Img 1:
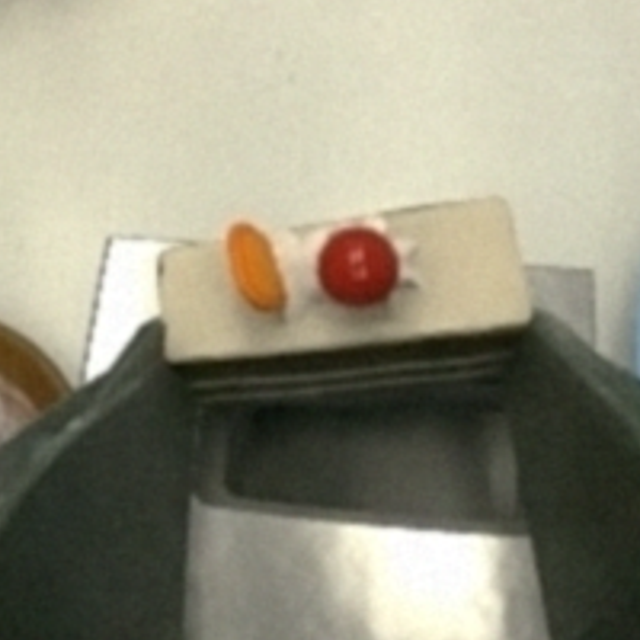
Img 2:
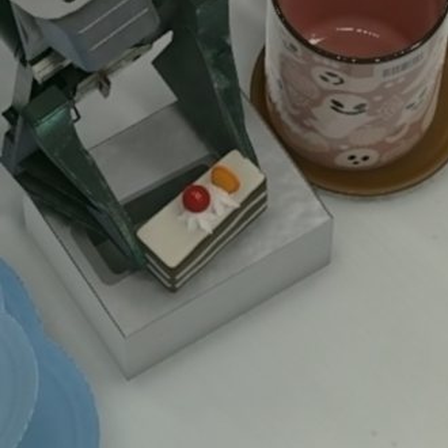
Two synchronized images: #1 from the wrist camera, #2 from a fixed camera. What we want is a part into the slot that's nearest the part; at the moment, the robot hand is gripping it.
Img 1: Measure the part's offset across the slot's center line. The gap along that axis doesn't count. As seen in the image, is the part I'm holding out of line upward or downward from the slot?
upward

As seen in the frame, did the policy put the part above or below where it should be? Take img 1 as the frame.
Above

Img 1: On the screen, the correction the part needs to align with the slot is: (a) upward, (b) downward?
(b) downward

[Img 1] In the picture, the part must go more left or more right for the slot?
More right

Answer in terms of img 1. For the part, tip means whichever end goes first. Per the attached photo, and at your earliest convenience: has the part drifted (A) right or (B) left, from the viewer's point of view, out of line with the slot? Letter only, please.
B

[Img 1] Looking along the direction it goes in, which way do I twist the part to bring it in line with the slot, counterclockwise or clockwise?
Twist it 12° clockwise.
